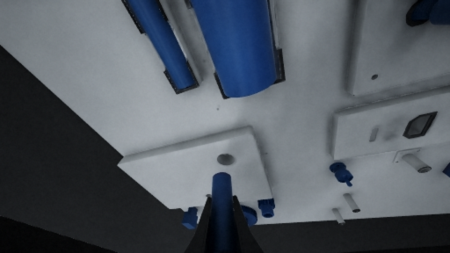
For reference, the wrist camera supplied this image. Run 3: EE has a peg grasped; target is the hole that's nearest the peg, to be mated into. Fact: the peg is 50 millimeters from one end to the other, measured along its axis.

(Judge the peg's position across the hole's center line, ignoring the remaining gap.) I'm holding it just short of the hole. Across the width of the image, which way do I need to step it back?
To the right.
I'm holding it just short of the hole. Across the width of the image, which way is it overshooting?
To the left.
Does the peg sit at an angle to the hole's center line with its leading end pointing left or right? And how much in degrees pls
Left, 7 degrees
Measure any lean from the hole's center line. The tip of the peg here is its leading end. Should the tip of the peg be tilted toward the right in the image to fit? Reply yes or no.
yes
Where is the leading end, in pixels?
(221, 177)
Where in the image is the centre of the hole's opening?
(225, 159)
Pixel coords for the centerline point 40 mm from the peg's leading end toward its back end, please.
(223, 234)
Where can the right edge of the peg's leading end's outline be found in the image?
(231, 177)
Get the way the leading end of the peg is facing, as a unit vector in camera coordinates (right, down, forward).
[-0.04, -0.57, 0.82]
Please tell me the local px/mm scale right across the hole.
1.0
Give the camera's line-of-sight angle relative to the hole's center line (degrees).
50 degrees
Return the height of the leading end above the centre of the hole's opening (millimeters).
20 mm
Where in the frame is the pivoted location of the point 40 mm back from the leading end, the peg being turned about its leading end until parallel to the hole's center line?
(216, 234)
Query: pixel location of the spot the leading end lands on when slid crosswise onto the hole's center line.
(224, 177)
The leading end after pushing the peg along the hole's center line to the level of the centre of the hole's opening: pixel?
(223, 159)
